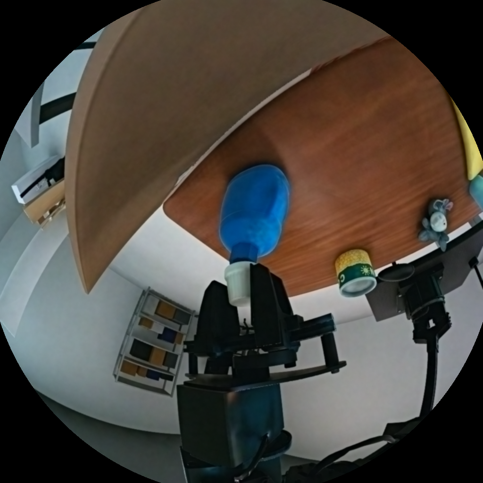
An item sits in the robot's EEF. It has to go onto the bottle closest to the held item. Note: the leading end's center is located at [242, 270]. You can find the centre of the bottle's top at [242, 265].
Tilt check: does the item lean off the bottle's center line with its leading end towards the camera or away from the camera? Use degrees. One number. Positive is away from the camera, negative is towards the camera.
-2
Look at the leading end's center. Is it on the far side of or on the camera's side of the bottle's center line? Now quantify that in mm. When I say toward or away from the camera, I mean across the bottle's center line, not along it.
0 mm
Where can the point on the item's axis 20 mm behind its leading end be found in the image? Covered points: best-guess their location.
[245, 297]
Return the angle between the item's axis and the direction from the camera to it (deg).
61 deg
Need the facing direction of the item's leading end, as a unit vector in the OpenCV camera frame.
[-0.07, -0.78, 0.62]
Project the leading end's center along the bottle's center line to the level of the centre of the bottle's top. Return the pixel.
[243, 265]
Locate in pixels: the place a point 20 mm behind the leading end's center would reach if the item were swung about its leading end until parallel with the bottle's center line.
[237, 296]
